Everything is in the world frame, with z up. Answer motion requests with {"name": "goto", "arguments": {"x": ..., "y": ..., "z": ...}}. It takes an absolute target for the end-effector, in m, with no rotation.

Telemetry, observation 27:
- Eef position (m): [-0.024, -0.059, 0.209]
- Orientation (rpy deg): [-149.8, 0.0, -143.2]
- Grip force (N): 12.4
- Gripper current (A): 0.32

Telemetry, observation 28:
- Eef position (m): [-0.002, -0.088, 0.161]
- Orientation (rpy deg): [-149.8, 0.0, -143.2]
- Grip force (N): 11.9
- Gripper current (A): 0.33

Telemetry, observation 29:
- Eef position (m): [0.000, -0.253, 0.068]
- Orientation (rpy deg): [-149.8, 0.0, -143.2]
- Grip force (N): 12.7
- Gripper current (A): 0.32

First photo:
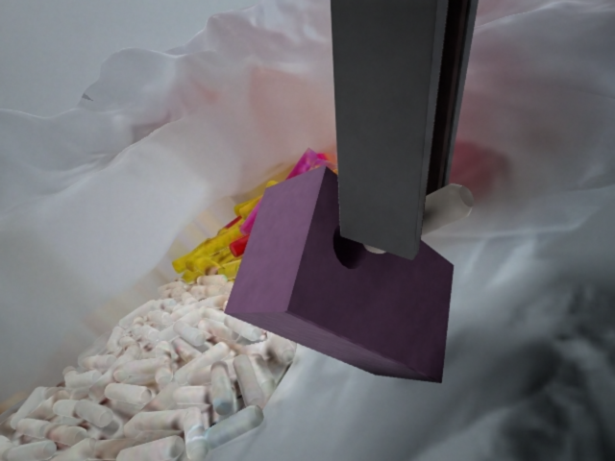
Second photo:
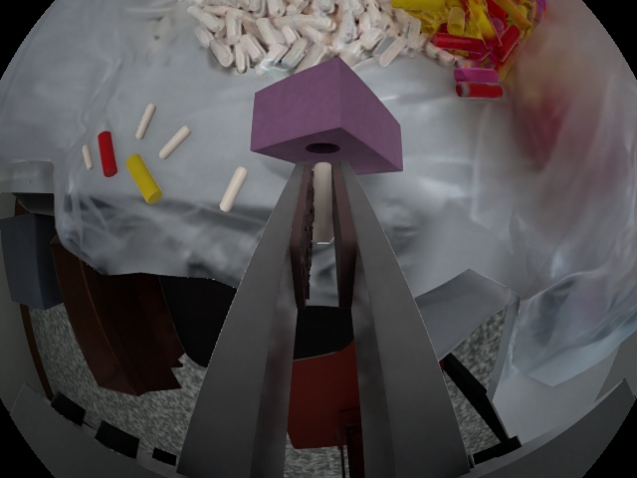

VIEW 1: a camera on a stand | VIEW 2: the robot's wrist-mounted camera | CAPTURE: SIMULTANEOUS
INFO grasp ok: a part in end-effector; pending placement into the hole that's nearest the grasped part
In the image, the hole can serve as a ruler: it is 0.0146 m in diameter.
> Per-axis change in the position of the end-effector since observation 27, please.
[0.024, -0.194, -0.141]
